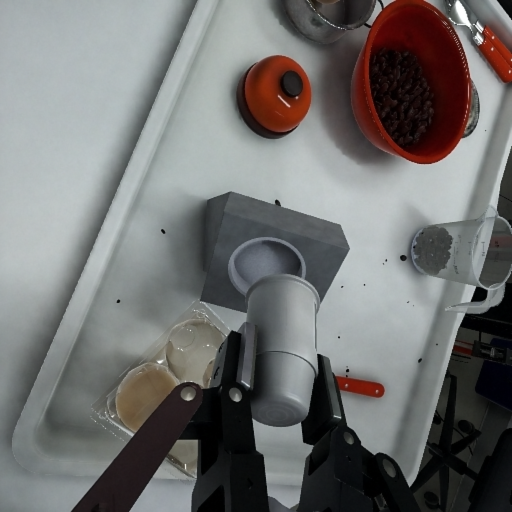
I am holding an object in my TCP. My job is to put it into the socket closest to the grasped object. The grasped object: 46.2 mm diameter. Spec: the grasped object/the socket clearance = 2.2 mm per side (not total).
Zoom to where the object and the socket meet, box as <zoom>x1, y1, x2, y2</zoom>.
<zoom>160, 250, 420, 510</zoom>
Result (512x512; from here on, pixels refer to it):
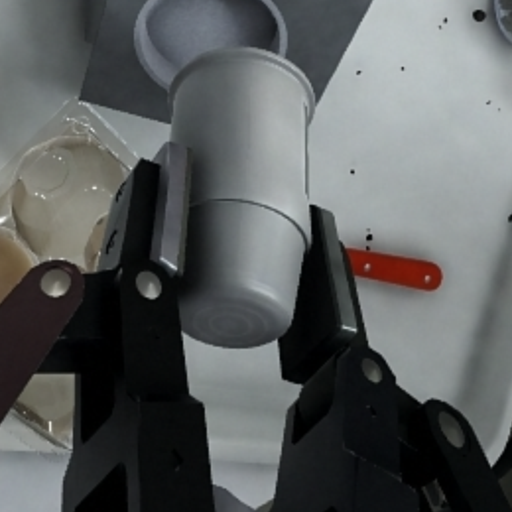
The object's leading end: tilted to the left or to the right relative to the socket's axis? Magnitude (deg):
right, 3°
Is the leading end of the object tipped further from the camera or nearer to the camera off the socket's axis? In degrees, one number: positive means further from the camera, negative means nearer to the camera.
-6
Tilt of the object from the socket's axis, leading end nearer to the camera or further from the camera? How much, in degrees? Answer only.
nearer, 6°
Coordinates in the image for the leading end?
(240, 100)
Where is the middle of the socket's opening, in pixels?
(210, 42)
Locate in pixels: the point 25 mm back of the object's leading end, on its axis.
(237, 162)
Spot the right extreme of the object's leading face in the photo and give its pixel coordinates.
(314, 104)
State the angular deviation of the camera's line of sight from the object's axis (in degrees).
45°
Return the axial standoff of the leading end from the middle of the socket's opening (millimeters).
32.7 mm
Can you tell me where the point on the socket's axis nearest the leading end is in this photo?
(206, 99)
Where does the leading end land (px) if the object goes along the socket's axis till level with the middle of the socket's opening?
(239, 42)
